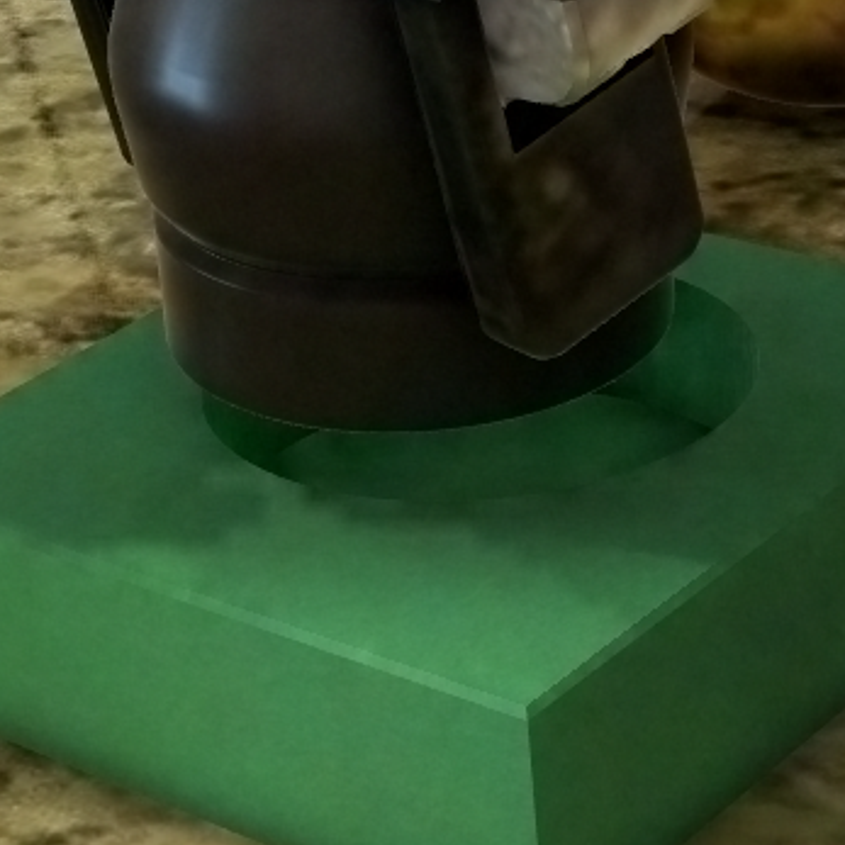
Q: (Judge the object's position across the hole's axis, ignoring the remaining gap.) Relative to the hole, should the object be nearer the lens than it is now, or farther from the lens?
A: Farther
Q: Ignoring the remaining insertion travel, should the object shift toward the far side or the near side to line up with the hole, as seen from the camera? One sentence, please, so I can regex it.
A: It should shift toward the far side.
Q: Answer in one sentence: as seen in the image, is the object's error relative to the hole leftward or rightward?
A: Its error is leftward.
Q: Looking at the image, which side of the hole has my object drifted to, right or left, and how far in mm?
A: Left, 5 mm
